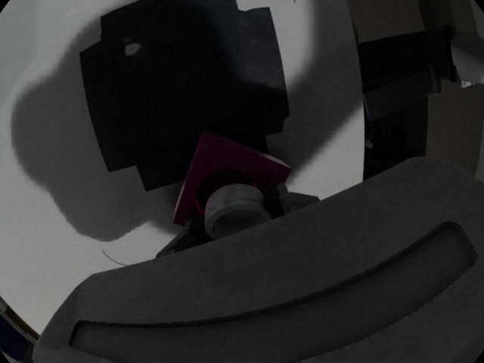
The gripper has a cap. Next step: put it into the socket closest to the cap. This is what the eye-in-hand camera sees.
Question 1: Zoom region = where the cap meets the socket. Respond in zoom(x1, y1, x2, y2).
zoom(160, 130, 280, 250)
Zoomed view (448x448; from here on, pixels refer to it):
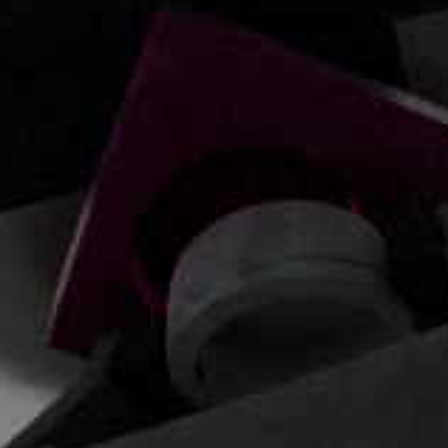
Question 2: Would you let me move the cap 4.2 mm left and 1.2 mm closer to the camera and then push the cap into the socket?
Not yet. Swing the cap's rear end 6° right and 18° closer to the camera, pivoting on its leading end. Then make that move, and push it straight in.
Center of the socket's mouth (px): (251, 257)
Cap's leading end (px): (281, 275)
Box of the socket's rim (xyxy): [133, 146, 365, 355]
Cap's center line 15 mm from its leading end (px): (293, 343)
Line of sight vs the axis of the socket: 27°
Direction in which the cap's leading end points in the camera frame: [-0.14, -0.65, 0.74]
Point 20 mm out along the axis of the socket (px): (267, 313)
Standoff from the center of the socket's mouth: 7.6 mm
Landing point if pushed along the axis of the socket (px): (275, 256)
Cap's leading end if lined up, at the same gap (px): (257, 277)
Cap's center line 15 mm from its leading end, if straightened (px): (297, 320)
